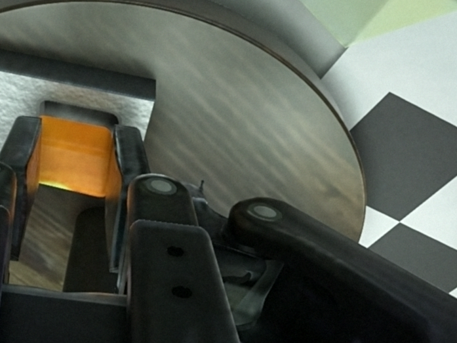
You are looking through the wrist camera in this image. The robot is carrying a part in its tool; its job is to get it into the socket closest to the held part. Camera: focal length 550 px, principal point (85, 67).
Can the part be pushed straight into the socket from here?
Not yet. Tilt the part's tail end 5° to the far side, pivoting on its leading end. Move the part 0.5 mm to the near side. Then guide it straight in.

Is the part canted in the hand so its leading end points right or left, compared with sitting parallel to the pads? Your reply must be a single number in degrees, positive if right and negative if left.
5
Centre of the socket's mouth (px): (78, 131)
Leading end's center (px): (74, 142)
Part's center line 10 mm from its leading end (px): (68, 164)
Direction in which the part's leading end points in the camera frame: [0.12, -0.45, 0.89]
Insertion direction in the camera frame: [0.12, -0.52, 0.84]
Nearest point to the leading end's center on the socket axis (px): (76, 141)
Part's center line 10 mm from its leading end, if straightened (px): (68, 167)
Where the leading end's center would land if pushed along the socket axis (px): (76, 132)
